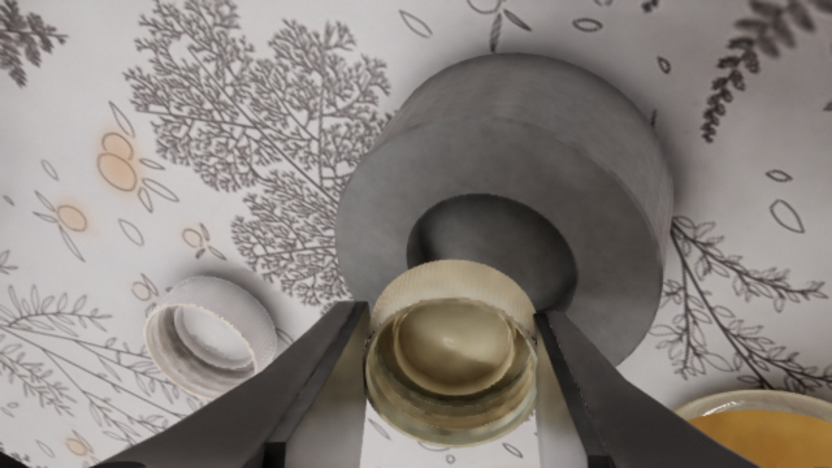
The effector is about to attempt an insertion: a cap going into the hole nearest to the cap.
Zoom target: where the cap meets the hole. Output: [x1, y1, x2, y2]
[330, 130, 650, 450]
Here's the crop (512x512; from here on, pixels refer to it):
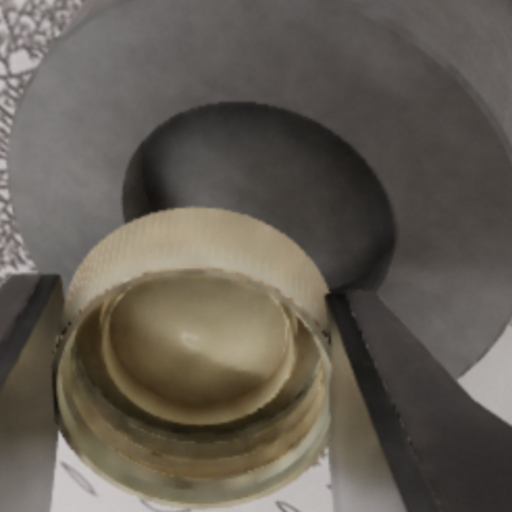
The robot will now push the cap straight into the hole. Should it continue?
No. Tilt the cap's back end 11° left and 11° to the far side, pivoting on its leading end. Move the cap 0.0015 m right and 0.0056 m to the near side. Then push it straight in.
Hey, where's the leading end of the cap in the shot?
[198, 324]
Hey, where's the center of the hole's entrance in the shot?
[254, 223]
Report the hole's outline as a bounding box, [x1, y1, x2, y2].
[121, 102, 394, 333]
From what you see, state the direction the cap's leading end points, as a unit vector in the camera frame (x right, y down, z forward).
[0.07, -0.45, 0.89]
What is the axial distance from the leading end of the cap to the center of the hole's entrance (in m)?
0.0137
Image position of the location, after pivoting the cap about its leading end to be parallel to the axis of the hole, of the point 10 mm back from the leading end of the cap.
[173, 382]
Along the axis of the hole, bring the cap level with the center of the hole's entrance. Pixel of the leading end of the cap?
[228, 253]
